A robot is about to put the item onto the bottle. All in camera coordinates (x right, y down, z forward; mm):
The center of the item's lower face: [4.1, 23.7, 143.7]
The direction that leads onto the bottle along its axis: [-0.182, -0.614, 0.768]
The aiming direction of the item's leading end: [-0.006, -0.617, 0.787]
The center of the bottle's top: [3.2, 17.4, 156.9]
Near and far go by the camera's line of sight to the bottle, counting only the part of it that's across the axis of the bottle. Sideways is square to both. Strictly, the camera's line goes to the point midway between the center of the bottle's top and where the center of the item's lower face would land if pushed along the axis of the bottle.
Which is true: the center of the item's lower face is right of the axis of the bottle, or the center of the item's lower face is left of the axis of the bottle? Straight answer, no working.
Left
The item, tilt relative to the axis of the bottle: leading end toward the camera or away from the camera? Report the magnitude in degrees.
Away, 3 deg
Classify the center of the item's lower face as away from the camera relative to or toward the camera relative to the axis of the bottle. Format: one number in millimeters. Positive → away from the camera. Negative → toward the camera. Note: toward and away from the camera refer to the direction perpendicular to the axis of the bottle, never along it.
-4
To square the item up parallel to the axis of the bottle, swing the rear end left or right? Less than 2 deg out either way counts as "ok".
Right
